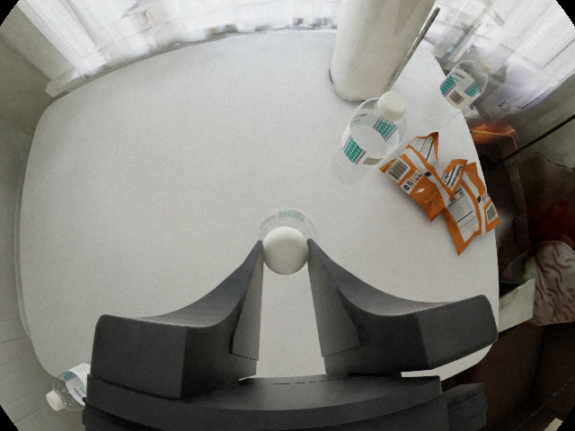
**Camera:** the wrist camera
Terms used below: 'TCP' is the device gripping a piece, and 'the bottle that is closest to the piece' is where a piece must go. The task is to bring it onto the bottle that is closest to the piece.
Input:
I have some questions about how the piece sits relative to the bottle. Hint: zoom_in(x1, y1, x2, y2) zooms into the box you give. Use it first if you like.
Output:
zoom_in(220, 190, 320, 290)
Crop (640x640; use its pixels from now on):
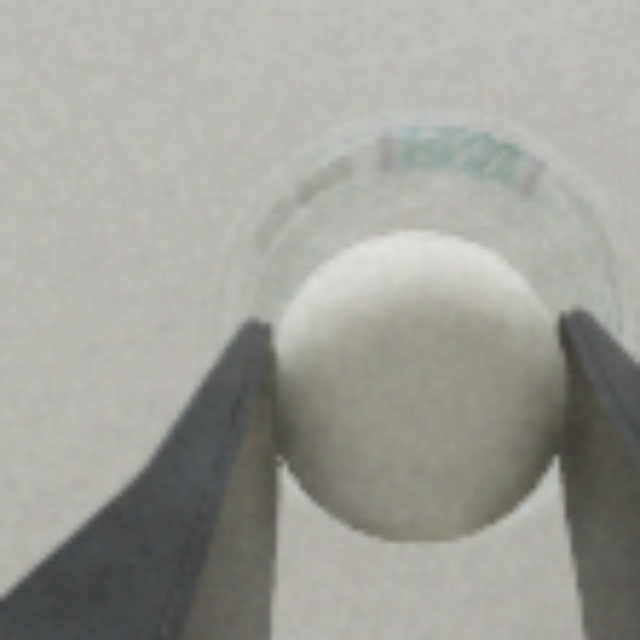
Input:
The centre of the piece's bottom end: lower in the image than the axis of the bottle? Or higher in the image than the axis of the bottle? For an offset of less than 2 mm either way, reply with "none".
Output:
lower
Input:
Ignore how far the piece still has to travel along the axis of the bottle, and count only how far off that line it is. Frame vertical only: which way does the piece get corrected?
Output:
Toward the top
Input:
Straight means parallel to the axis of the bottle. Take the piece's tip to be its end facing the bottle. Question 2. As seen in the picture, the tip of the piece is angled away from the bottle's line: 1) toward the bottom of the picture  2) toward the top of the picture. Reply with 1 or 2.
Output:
2
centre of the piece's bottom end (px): [416, 374]
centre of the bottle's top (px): [431, 300]
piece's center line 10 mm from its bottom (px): [420, 403]
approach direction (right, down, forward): [-0.01, 0.16, 0.99]
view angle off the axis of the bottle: 4°
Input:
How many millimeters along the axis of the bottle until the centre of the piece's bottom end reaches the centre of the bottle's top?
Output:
Unclear from nearly end-on: roughly 19 to 37 mm. A look from the side would settle it.
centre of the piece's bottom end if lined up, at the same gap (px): [433, 284]
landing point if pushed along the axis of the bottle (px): [416, 379]
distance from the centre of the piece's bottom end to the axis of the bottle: 9.1 mm
